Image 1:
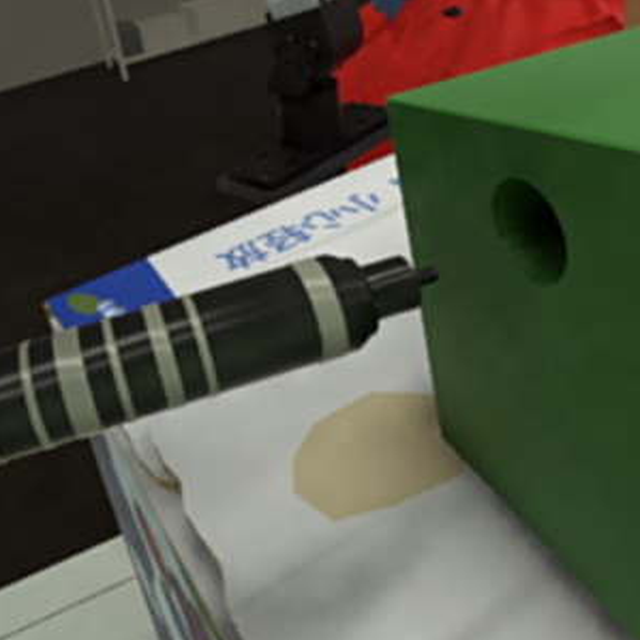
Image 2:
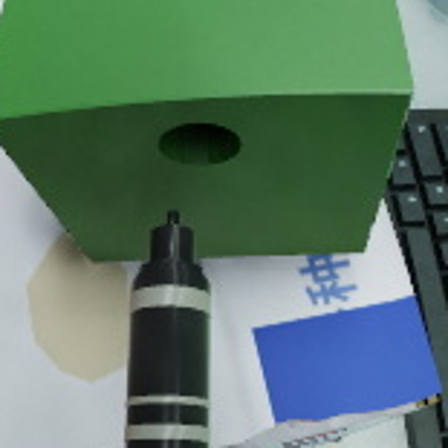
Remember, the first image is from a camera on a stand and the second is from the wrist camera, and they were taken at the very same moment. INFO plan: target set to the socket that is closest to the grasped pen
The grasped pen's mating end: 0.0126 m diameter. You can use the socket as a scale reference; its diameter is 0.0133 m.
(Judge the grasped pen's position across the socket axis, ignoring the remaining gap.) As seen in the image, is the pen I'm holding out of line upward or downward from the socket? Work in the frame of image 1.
downward

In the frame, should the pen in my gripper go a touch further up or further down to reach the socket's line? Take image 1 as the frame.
up

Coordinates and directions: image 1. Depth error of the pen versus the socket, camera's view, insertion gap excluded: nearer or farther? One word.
farther
